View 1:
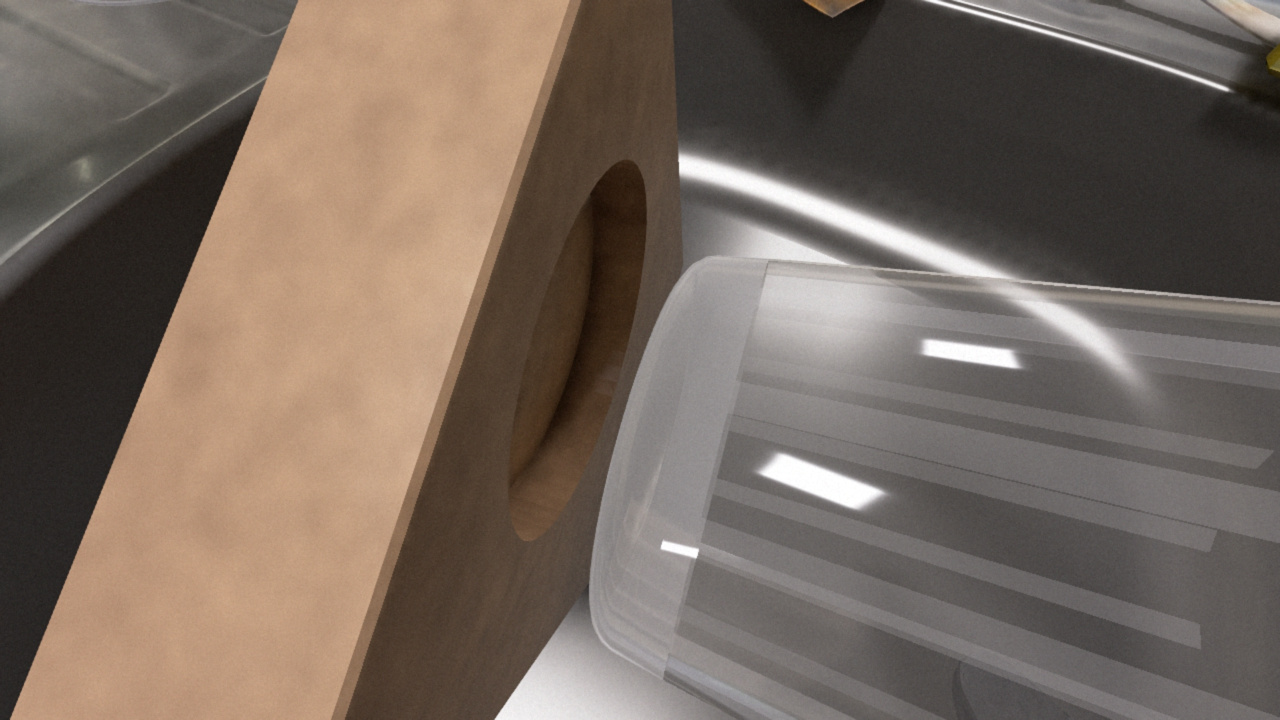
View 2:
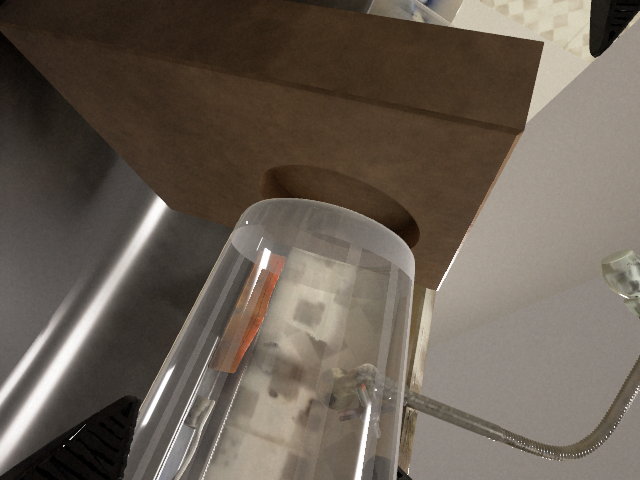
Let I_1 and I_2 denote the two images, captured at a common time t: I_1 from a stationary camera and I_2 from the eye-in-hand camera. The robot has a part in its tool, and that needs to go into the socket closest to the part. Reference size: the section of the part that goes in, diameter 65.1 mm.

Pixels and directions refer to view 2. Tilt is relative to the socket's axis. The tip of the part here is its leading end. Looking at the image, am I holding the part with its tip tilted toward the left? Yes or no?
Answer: Yes
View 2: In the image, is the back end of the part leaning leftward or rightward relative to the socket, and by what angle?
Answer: Rightward, 4.5°
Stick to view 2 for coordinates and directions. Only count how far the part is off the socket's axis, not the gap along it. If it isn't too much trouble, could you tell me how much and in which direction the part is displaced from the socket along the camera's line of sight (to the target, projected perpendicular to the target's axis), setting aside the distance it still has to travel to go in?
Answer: 12 mm toward the camera
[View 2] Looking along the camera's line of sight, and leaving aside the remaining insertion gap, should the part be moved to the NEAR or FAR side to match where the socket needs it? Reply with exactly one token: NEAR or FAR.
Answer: FAR
